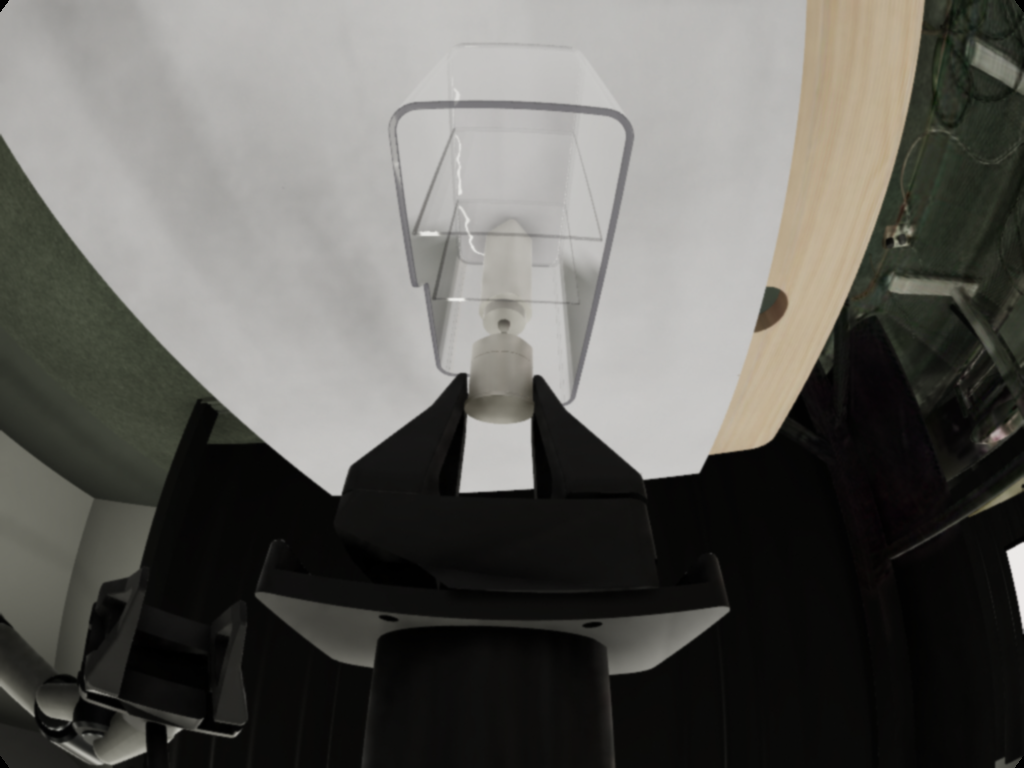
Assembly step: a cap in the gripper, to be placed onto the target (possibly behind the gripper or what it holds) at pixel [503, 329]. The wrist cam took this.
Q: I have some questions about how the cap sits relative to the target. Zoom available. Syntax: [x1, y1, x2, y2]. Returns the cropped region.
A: [380, 250, 570, 440]
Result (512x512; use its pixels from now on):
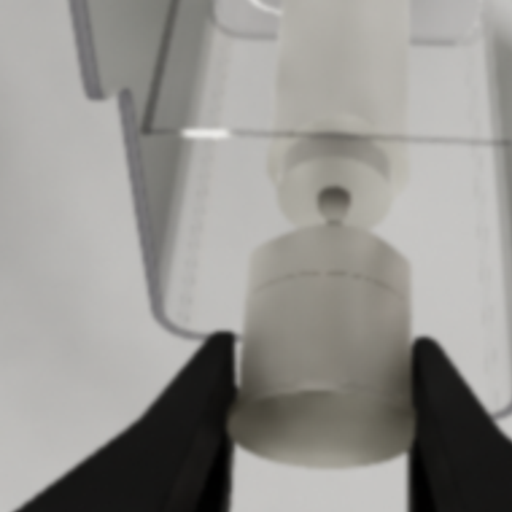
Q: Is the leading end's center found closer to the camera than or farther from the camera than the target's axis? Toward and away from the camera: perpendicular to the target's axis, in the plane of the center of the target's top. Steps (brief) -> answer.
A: Leading end at (329, 269), target at (333, 215)
Gap along the axis ≈ 19.2 mm
Pushed straight on, it lands at (333, 178)
Its miss has a component of 37.3 px closer to the camera
Scale that way ≈ 4.35 px/mm
Offset = 37.3 / 4.35 = 8.6 mm
So: Closer
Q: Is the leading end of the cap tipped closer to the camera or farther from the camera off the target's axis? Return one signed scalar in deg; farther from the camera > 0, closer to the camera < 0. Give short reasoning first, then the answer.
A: If it were straight, the cap would be seen about 49° from end-on
It's seen about 59° from end-on
Its back end leans 59 - 49 = 10° farther from the camera, so its leading end points closer to the camera
So: -10
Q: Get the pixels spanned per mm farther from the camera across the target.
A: 4.2
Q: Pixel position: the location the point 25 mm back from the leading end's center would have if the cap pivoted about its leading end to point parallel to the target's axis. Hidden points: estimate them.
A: (323, 410)
